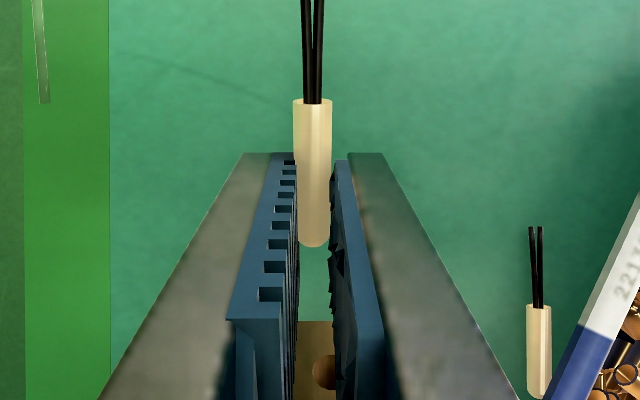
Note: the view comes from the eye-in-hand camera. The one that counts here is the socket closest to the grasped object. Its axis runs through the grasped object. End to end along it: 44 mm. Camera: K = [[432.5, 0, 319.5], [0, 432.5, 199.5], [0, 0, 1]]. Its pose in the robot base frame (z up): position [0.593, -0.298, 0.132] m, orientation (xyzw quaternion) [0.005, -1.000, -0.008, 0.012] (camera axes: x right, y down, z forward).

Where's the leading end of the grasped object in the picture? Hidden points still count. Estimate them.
[312, 241]
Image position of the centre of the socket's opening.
[333, 371]
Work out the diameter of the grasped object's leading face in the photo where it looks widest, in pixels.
34
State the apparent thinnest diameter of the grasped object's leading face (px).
16
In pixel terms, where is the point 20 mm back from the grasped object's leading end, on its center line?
[312, 122]
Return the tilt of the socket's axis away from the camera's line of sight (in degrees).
40
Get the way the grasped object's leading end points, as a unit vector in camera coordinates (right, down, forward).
[-0.01, 0.93, 0.38]
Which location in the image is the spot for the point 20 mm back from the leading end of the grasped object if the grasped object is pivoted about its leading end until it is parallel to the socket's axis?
[314, 125]
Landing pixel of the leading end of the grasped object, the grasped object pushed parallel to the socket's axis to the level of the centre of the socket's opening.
[311, 332]
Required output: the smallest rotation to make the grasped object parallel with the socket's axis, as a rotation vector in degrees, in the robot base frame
[-6, 0, -1]
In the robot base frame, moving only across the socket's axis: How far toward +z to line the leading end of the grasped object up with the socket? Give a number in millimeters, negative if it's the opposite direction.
8
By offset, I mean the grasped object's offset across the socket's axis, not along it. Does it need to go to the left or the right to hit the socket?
right
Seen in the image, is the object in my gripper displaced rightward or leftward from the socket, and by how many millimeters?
Leftward, 4 mm
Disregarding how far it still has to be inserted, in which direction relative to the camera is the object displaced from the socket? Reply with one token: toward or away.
away
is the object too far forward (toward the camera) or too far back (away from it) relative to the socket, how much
too far back, 9 mm
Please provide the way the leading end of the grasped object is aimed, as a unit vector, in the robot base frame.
[-0.01, 0.93, -0.36]
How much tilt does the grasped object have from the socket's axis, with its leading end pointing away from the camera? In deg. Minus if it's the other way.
-6
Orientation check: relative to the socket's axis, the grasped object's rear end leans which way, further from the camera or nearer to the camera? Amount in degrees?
6° further
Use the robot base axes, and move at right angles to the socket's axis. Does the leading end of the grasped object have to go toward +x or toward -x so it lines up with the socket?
-x
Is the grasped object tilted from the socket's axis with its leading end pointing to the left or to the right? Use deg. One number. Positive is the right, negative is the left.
1
